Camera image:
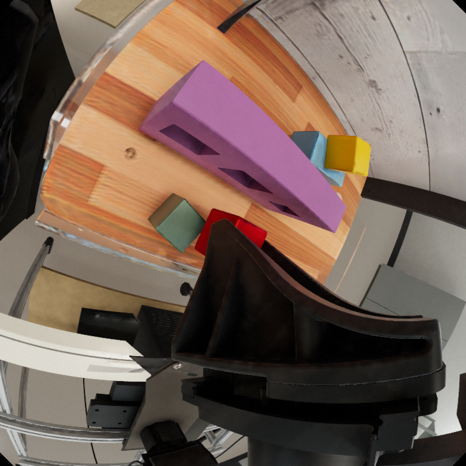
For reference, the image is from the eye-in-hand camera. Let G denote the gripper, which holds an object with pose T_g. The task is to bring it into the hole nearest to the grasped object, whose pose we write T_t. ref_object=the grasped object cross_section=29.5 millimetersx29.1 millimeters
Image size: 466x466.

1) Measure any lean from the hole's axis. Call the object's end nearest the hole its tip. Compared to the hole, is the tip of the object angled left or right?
Left.
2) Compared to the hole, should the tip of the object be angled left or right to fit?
Right.
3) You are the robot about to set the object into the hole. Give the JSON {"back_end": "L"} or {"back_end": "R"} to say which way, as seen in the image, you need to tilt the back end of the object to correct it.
{"back_end": "L"}
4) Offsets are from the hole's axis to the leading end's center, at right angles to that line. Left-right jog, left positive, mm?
9 mm
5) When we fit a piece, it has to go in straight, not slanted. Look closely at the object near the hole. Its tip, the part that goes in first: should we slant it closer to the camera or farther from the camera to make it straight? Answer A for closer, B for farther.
A
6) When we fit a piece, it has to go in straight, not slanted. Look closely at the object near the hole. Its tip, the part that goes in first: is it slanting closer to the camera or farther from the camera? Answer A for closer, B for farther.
B
